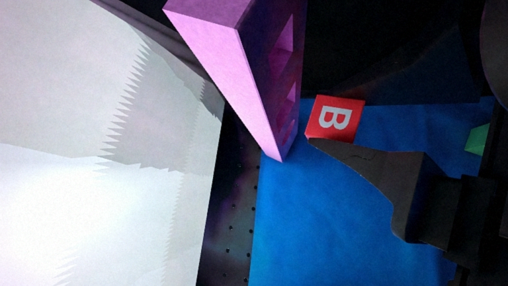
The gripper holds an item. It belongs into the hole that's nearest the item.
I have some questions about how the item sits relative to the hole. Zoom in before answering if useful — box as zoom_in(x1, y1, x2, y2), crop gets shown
zoom_in(260, 50, 380, 170)
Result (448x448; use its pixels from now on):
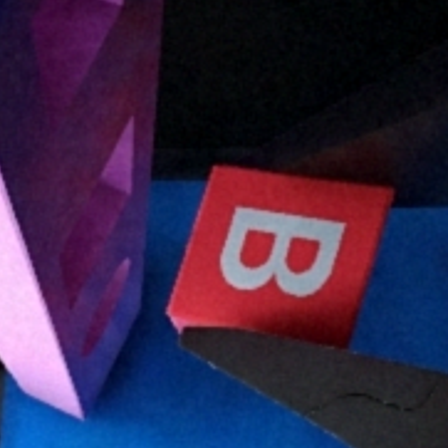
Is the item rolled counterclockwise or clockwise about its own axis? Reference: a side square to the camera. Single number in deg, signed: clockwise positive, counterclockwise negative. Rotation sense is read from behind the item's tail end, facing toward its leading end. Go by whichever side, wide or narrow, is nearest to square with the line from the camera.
17.3
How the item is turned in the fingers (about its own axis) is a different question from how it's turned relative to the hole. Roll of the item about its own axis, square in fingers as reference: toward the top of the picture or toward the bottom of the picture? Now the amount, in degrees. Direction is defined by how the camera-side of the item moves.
up, 0.5°
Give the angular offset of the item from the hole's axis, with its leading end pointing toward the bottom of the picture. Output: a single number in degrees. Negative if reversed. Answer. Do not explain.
10.2
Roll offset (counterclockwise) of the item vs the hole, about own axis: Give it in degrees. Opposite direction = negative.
5.8
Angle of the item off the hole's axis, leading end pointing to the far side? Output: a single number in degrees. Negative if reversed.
8.0
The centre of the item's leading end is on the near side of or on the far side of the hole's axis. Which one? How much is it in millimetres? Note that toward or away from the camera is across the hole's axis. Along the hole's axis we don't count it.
Can't tell exactly from this view: probably between 1.0 mm to the near side and 10.0 mm to the far side. I'd look again from closer, or from another side.
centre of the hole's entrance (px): (99, 220)
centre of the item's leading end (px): (199, 264)
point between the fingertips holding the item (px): (218, 273)
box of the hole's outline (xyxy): [58, 112, 133, 310]
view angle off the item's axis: 78.7°
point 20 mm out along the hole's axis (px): (192, 257)
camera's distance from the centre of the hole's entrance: 14.5 cm
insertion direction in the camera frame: [-0.86, -0.41, 0.29]
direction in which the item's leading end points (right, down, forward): [-0.85, -0.25, 0.45]
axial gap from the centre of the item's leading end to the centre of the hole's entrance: 21.5 mm
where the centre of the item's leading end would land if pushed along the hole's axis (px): (101, 225)
